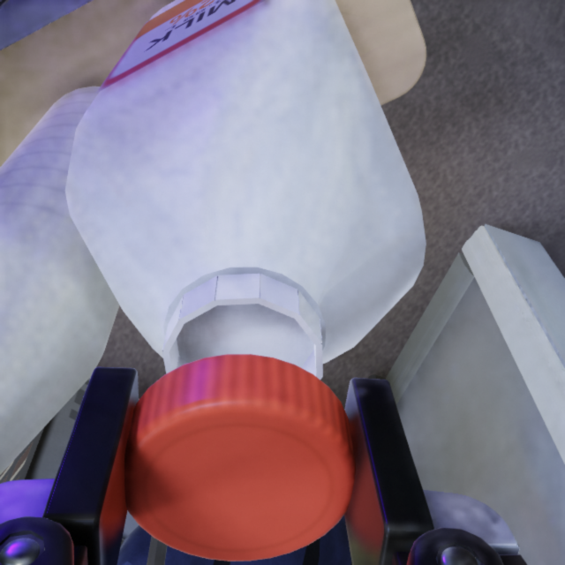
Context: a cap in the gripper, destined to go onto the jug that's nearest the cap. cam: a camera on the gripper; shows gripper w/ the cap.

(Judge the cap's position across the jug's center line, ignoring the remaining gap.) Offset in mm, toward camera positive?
1.9 mm

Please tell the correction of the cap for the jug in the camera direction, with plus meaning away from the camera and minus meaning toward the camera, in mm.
+1.9 mm
